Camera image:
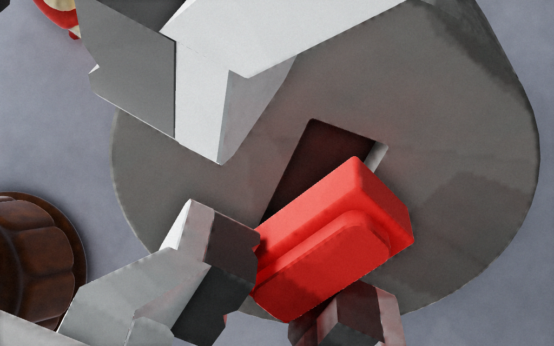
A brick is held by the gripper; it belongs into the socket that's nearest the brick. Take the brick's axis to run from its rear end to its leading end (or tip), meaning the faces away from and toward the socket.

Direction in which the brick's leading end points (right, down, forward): [0.05, -0.53, 0.84]
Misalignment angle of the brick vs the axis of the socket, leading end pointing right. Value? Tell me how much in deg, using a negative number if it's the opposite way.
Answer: -1
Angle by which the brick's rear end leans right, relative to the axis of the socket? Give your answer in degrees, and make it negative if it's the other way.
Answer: +1
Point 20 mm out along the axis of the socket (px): (316, 259)
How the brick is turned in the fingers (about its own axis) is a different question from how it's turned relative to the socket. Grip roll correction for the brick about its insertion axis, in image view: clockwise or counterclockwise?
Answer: counterclockwise
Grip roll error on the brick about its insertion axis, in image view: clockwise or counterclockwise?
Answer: clockwise
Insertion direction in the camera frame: [0.07, -0.60, 0.80]
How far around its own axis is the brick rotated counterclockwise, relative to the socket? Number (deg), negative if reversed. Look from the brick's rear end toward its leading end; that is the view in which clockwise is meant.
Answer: -26
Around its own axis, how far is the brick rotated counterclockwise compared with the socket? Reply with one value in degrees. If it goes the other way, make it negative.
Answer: -26
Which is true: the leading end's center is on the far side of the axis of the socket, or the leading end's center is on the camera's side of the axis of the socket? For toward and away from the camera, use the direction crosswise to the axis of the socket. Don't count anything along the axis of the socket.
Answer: Far side
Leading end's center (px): (318, 227)
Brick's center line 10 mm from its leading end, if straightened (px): (317, 263)
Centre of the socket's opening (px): (318, 191)
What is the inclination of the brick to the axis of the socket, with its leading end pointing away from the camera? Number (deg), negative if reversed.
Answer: +5
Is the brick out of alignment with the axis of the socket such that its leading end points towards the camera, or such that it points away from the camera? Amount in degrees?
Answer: Away, 5°
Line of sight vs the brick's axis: 37°
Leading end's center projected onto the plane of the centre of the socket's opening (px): (319, 193)
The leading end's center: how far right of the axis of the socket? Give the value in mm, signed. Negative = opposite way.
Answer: 0
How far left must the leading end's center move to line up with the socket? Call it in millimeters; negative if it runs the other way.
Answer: 0
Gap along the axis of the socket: 10 mm
